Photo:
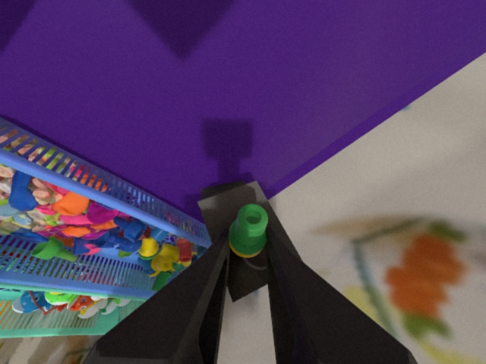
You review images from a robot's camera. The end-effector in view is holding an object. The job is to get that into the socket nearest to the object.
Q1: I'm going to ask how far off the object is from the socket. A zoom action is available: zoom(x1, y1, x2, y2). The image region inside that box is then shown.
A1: zoom(180, 200, 290, 310)
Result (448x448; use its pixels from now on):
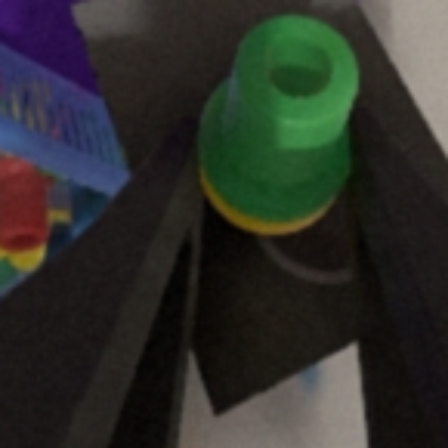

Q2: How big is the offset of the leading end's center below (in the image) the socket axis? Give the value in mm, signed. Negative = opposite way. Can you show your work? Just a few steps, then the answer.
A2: Leading end at [270, 159], socket at [326, 192]
Gap along the axis ≈ 6.7 mm
Pushed straight in, it lands at [267, 171]
Its miss has a component of 20.2 px toward the top of the picture
Scale that way ≈ 6.35 px/mm
Offset = 20.2 / 6.35 = 3.2 mm
Answer: -3.2

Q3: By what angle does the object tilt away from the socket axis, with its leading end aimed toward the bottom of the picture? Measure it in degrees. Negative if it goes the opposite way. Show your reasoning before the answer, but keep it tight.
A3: Leading end at [270, 159]
30 mm back along its center line: [296, 71]
If it were straight, that would be at [288, 92]
The difference has a component of 21.4 px toward the top of the picture
At about 7.83 px/mm, that's 21.4 / 7.83 = 2.7 mm
Its back end leans asin(2.7 / 30) = 5° that way, so its leading end points toward the bottom of the picture
Answer: +5

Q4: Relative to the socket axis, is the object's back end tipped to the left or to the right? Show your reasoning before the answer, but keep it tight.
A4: Leading end at [270, 159]
30 mm back along its center line: [296, 71]
If it were straight, that would be at [288, 92]
The difference has a component of 8.6 px to the right
At about 8.16 px/mm, that's 8.6 / 8.16 = 1.1 mm
Its back end leans asin(1.1 / 30) = 2° that way, so its leading end points to the left
Answer: Right

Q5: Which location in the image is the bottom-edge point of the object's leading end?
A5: [271, 235]

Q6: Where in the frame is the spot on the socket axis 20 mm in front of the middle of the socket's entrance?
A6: [345, 157]

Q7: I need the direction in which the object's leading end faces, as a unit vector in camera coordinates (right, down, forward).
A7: [-0.09, 0.61, 0.78]
